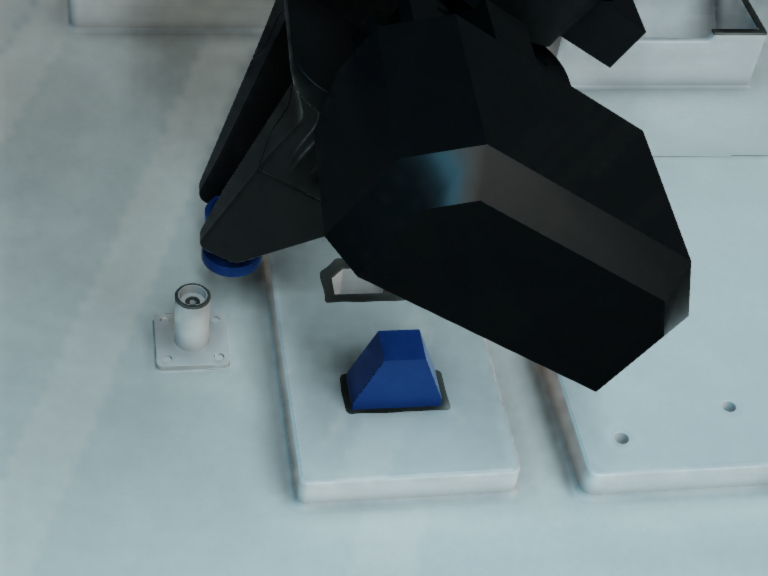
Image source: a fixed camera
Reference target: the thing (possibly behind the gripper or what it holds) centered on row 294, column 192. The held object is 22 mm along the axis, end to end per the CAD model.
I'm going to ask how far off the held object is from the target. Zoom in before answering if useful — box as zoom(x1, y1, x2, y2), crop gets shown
zoom(150, 190, 340, 380)
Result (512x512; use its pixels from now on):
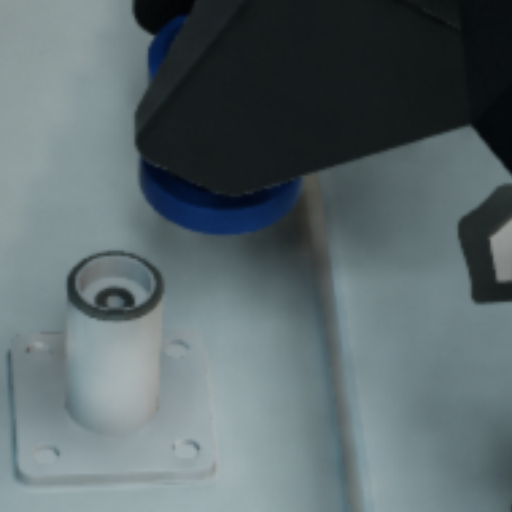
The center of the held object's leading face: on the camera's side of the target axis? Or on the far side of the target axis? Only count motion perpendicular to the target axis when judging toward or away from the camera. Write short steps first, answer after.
Leading end at (220, 181), target at (115, 282)
Gap along the axis ≈ 4.8 mm
Pushed straight on, it lands at (218, 220)
Its miss has a component of 67.1 px away from the camera
Scale that way ≈ 8.0 px/mm
Offset = 67.1 / 8.0 = 8.4 mm
=> Far side
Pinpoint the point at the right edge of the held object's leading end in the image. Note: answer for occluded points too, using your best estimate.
(304, 185)
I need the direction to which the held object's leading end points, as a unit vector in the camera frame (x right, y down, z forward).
[-0.11, 0.71, 0.70]
